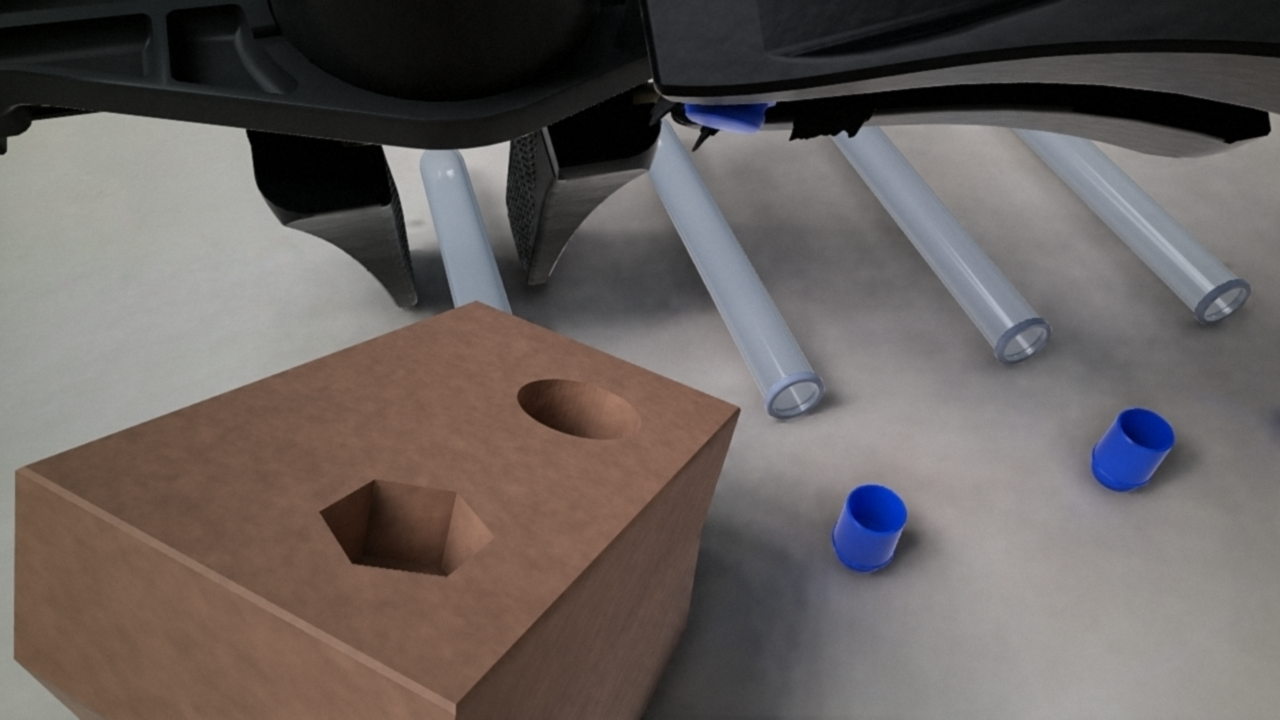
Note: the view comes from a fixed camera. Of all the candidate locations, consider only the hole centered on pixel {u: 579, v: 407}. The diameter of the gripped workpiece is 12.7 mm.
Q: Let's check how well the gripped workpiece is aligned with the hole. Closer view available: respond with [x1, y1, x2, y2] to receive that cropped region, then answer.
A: [360, 30, 820, 490]
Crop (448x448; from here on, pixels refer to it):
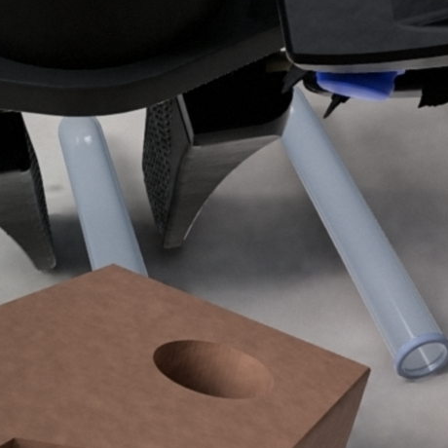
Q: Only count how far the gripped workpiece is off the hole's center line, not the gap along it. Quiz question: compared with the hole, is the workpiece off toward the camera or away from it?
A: Away from it
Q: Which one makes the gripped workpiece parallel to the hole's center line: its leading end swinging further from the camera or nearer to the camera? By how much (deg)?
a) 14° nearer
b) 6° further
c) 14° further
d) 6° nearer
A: c
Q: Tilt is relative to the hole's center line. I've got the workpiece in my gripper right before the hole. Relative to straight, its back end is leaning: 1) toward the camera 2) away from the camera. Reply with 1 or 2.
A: 2
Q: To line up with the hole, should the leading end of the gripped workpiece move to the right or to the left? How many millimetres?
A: 8.6 mm left
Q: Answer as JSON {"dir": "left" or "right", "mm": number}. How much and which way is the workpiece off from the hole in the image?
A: {"dir": "right", "mm": 8.6}
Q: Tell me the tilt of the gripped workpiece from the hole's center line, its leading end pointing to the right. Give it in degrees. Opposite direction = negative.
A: 3
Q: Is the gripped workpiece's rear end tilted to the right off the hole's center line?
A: no
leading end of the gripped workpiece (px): (352, 92)
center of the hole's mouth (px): (213, 368)
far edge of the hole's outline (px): (222, 344)
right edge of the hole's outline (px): (273, 384)
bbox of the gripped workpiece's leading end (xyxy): [314, 82, 391, 102]
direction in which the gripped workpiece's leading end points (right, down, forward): [-0.21, 0.97, 0.12]
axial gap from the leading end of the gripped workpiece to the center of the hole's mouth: 40.5 mm
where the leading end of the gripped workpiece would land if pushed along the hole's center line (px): (278, 354)
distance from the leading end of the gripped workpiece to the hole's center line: 13.9 mm
